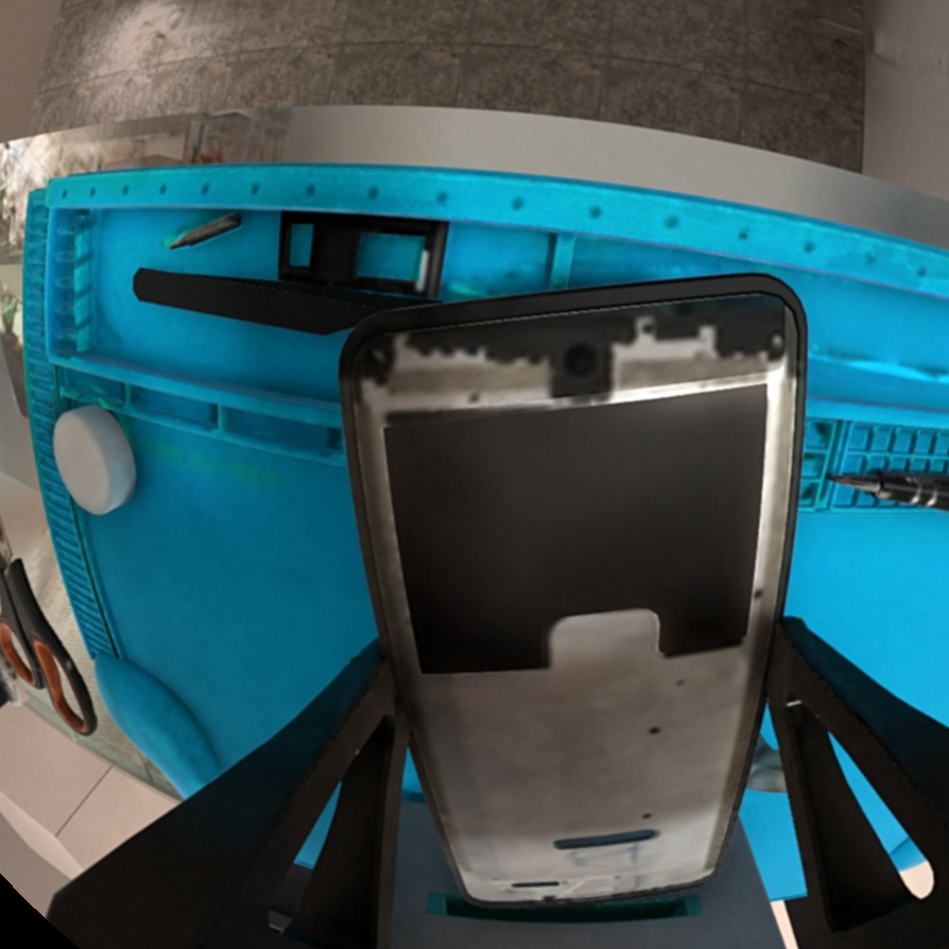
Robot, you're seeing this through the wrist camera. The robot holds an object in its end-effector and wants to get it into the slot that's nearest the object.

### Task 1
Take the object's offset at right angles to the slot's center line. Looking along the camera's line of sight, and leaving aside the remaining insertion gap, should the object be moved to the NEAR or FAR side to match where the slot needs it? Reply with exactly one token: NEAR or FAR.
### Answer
NEAR
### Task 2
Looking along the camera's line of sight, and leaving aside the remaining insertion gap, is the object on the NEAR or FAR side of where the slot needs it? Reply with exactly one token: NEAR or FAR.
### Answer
FAR
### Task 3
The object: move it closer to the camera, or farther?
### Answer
Closer
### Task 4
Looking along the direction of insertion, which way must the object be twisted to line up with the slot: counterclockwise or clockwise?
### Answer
clockwise
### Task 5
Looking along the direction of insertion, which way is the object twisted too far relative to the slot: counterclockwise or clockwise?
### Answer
counterclockwise
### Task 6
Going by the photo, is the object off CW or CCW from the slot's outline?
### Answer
It's off 2° CCW.
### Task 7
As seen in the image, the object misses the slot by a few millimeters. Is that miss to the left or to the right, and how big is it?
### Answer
To the right, 5 mm
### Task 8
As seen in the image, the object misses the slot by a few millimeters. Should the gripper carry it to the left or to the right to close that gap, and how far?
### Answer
To the left, 5 mm
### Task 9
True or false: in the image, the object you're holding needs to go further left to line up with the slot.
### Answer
True
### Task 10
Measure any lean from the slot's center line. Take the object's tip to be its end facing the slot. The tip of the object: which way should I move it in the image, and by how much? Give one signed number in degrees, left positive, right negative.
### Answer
9°
